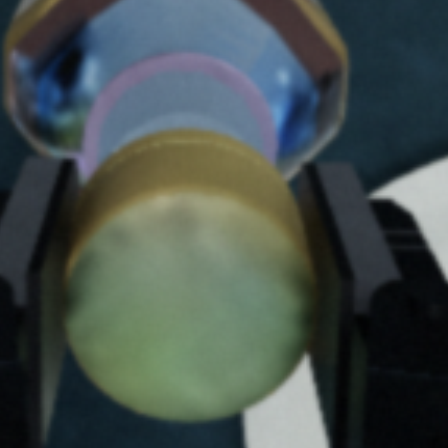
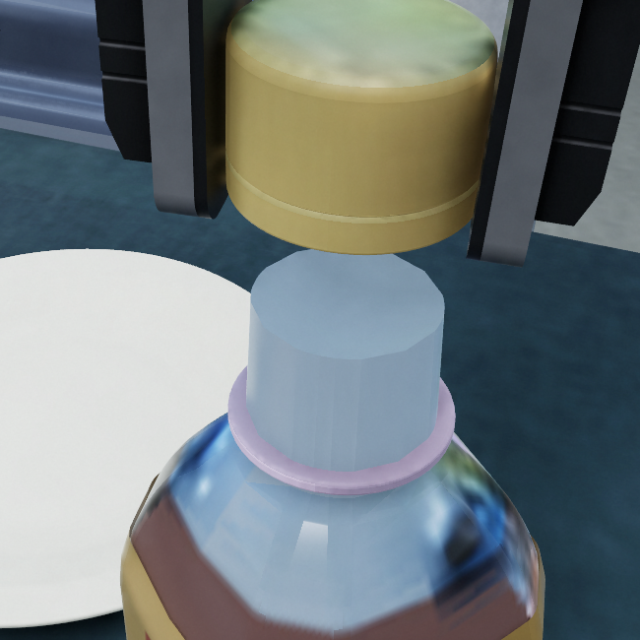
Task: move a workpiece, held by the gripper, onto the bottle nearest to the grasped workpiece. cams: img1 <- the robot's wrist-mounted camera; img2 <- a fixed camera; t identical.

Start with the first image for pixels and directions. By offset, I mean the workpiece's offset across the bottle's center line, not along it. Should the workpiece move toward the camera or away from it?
away

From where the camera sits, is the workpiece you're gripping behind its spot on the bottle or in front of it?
In front

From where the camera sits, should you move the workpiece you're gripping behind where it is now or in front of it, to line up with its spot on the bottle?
Behind
